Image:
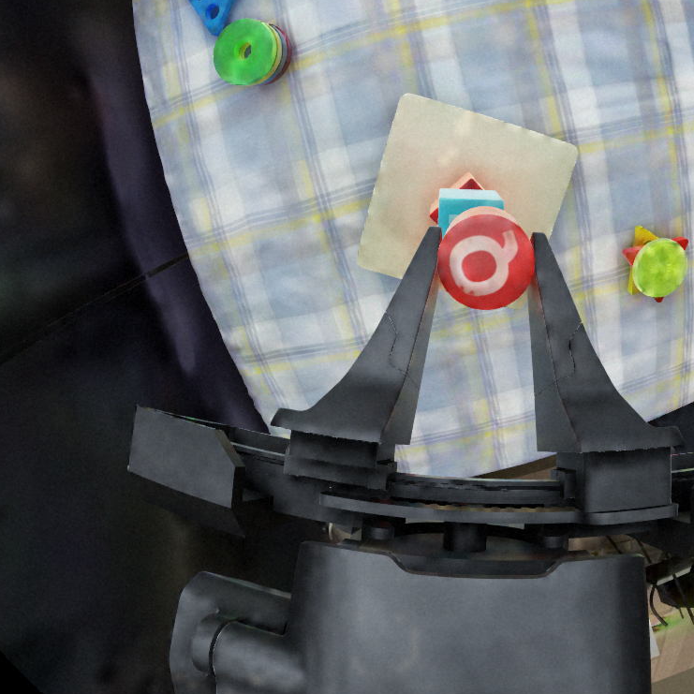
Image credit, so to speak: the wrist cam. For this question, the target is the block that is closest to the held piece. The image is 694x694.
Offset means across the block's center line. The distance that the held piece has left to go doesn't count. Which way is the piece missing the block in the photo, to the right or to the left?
It's missing it to the right.

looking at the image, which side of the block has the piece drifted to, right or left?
right

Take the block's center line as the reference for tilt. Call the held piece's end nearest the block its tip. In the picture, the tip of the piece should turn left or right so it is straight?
left

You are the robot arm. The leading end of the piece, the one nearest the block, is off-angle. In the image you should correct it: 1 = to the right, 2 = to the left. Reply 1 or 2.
2

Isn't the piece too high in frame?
Yes

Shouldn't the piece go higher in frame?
No

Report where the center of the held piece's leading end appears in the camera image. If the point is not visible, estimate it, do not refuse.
(484, 246)

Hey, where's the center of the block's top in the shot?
(470, 231)

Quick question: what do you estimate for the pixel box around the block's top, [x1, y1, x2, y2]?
[436, 197, 505, 264]

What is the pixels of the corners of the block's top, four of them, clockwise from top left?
(438, 197), (505, 200), (500, 264), (436, 262)

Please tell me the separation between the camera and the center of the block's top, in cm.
19.3 cm

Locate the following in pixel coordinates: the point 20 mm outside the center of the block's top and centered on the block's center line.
(473, 243)

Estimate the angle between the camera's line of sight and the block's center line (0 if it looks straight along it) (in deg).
14°

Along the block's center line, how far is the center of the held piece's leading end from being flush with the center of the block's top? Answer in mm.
Unclear when looking along the axis: probably 17 to 37 mm. A look from the side would help.

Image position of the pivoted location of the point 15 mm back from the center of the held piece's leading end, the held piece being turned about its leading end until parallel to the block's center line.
(488, 259)

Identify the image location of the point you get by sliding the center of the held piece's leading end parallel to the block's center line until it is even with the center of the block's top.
(477, 226)
